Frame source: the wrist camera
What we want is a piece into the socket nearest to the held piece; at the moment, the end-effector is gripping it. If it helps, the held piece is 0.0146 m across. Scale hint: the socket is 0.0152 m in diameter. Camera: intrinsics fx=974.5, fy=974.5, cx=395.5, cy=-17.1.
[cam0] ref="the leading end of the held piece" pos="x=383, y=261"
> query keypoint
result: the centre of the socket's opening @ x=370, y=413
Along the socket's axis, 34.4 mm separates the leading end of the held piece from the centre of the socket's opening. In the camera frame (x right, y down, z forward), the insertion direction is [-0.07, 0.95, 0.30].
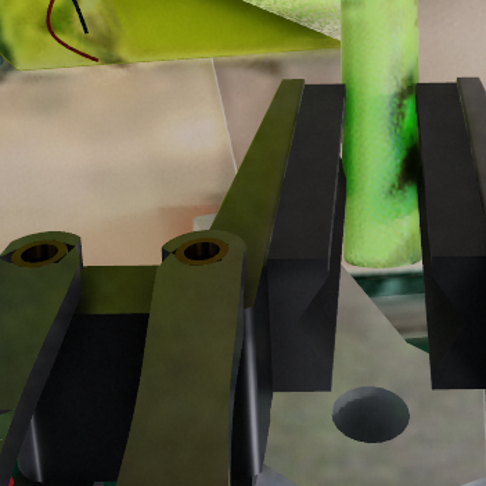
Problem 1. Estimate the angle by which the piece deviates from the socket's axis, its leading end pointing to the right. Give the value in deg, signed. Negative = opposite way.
5
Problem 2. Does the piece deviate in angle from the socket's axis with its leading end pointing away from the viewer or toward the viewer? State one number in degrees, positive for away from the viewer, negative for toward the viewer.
-23
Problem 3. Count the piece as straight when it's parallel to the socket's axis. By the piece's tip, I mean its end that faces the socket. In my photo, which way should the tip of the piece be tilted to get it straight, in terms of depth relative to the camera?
Away from the camera
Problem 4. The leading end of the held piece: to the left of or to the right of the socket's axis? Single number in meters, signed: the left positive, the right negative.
-0.0002
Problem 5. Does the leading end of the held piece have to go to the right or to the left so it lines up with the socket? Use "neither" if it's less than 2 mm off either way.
neither
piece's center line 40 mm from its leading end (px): x=379, y=45
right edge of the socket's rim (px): x=409, y=416
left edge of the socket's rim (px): x=331, y=410
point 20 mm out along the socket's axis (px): x=377, y=327
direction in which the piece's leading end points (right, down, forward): [0.02, 1.00, -0.09]
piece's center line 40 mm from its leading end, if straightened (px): x=398, y=61
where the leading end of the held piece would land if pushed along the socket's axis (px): x=372, y=412
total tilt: 23°
